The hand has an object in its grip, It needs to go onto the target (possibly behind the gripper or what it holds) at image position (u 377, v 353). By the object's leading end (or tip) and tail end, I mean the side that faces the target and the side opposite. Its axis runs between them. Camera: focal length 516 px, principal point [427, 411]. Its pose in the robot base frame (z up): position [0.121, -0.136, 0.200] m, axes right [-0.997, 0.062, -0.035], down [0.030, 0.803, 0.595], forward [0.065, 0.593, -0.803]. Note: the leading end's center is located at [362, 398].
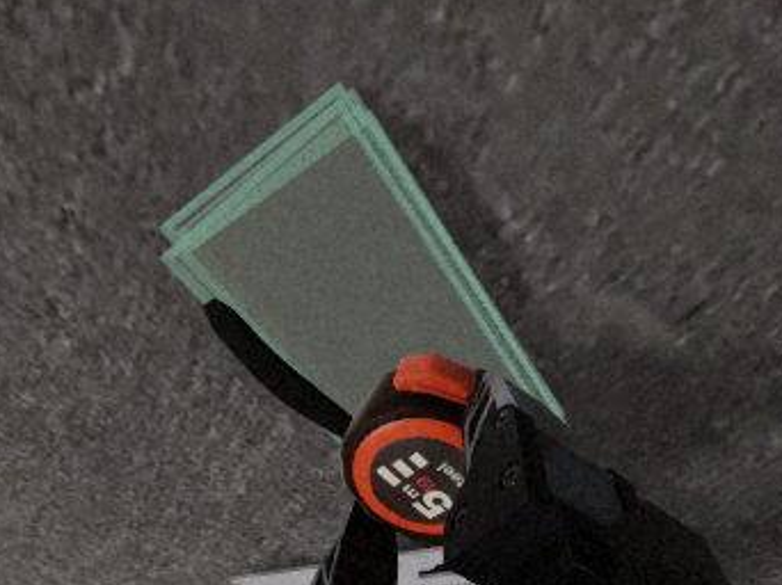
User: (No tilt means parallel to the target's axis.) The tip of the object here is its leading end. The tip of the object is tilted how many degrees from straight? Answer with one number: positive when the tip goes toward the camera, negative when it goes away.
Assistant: -1.5°
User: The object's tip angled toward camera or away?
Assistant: away
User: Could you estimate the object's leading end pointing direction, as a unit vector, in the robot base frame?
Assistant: [-0.11, 0.06, -0.99]
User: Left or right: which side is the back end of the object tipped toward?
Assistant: Left
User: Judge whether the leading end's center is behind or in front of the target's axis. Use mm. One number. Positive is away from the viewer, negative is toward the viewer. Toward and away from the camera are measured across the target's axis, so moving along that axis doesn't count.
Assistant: 14
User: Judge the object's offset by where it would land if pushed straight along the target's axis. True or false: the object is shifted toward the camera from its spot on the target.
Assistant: False
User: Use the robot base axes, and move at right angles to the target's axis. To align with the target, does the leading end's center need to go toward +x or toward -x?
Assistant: -x
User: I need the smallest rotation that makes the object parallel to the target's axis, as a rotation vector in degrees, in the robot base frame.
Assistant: [-4, -6, 0]
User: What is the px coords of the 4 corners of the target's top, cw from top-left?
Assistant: [152, 252], [341, 97], [559, 435], [398, 506]
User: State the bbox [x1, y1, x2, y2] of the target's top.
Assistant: [152, 97, 559, 506]
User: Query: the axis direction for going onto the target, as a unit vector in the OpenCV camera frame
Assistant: [0.03, -0.60, 0.80]
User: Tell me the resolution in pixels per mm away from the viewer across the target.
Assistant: 2.1
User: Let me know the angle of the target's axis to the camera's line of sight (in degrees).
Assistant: 31.1 degrees
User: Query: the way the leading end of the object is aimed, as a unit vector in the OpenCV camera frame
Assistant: [0.15, -0.54, 0.83]
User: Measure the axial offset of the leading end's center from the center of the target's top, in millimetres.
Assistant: 13 mm
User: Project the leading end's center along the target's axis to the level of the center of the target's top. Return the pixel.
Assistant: [367, 379]
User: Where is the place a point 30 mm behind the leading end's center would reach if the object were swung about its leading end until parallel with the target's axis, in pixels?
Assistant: [351, 447]
